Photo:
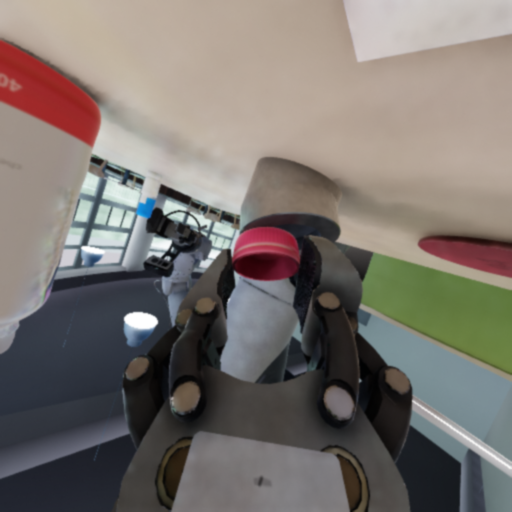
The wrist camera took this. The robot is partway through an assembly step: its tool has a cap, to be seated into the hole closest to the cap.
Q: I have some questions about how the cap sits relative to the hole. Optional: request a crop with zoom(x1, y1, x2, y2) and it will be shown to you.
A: zoom(190, 170, 360, 340)
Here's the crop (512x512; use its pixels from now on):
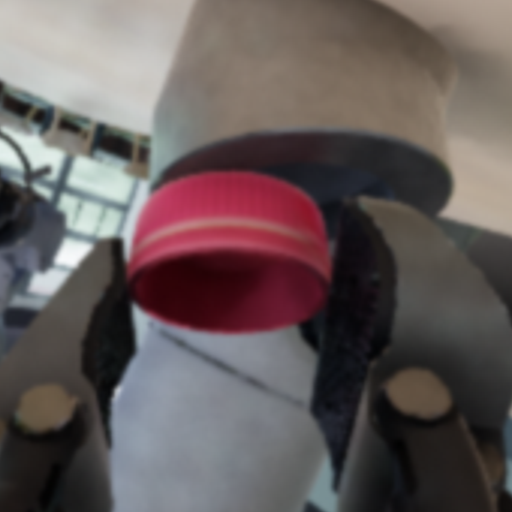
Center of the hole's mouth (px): [295, 209]
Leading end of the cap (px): [229, 222]
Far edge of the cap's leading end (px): [233, 265]
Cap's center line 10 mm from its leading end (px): [228, 263]
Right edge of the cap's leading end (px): [321, 220]
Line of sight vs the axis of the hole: 65.1 degrees
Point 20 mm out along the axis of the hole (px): [299, 295]
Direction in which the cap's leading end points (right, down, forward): [0.04, -0.88, 0.48]
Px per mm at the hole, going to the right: 4.5
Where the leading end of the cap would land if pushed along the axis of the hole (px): [229, 202]
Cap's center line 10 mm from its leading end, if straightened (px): [229, 266]
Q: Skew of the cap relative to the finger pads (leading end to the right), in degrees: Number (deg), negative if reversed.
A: 0.3
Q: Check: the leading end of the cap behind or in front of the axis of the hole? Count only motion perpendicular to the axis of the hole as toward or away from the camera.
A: In front
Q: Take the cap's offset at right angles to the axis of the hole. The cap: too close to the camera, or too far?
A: Too close
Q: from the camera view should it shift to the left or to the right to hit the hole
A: to the right
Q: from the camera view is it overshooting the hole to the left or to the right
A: to the left
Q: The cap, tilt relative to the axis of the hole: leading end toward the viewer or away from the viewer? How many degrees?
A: 8.2 degrees away
